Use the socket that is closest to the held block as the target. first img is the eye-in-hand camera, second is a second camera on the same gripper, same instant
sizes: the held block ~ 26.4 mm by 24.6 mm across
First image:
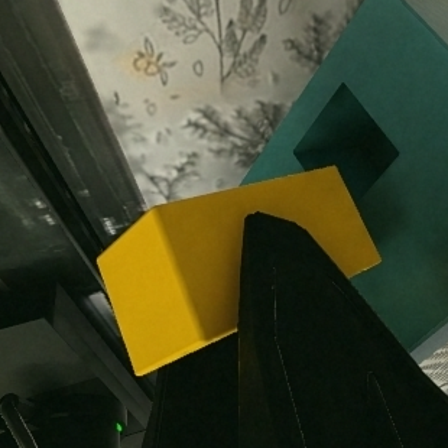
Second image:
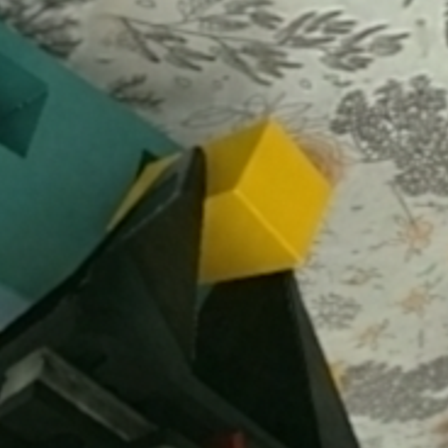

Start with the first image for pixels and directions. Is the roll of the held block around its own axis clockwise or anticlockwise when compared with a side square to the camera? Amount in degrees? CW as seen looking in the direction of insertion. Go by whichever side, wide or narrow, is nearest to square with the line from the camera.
8° anticlockwise

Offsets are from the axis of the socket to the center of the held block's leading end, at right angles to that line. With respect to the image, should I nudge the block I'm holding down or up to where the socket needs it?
up

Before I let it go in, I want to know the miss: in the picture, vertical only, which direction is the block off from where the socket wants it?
Down

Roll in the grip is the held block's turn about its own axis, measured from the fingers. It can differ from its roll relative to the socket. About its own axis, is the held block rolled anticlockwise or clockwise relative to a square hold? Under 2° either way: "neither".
Clockwise

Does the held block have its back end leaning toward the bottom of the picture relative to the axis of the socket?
Yes

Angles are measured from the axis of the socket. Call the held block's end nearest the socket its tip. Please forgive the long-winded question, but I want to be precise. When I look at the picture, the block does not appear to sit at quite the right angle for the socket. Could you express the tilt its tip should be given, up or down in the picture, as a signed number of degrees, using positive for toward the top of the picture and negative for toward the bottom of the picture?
-4°

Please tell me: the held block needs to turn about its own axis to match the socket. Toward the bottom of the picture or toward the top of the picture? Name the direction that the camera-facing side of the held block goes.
Up

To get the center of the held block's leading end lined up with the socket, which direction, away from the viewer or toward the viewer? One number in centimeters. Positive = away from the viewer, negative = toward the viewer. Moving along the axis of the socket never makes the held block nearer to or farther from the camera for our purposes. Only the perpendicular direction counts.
0.08
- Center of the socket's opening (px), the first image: (341, 152)
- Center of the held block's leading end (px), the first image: (324, 232)
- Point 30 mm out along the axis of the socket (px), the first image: (254, 159)
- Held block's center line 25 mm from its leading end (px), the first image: (247, 259)
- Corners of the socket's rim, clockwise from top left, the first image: (343, 81), (400, 153), (339, 223), (292, 151)
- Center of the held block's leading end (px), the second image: (157, 227)
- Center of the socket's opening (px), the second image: (167, 203)
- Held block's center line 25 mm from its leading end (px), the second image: (217, 210)
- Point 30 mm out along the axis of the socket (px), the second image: (237, 177)
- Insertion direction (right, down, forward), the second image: [-0.63, 0.30, 0.71]
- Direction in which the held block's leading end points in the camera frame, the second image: [-0.60, 0.25, 0.76]
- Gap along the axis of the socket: 1.19 cm
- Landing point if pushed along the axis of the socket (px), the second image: (131, 236)
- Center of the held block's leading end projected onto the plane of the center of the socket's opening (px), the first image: (355, 225)
